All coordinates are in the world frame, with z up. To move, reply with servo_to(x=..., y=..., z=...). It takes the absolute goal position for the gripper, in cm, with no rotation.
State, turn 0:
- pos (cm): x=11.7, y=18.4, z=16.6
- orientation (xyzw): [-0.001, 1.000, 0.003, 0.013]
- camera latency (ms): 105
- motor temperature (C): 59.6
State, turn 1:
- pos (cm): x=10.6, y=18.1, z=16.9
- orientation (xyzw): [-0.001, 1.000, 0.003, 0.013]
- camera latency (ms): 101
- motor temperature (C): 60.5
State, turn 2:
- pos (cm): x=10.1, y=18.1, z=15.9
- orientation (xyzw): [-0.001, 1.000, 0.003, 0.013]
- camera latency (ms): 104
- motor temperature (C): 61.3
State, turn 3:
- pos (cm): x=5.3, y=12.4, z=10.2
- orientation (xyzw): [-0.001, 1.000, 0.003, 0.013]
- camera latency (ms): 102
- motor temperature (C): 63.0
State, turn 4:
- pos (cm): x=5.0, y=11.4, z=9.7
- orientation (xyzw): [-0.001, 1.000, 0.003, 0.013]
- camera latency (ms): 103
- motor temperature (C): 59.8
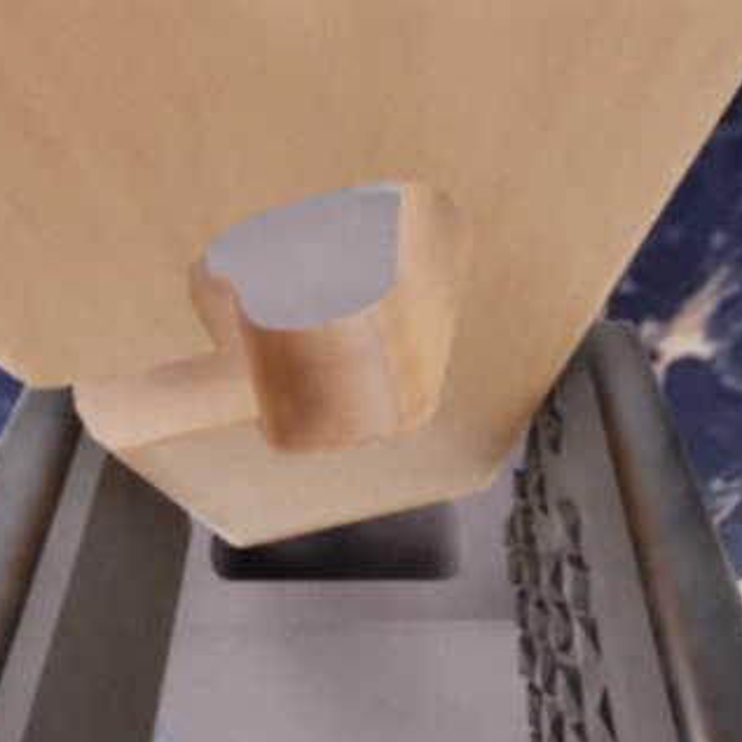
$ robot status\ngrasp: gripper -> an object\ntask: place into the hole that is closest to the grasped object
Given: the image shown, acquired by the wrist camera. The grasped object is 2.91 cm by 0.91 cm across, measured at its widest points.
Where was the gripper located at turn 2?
x=10.1, y=18.1, z=15.9
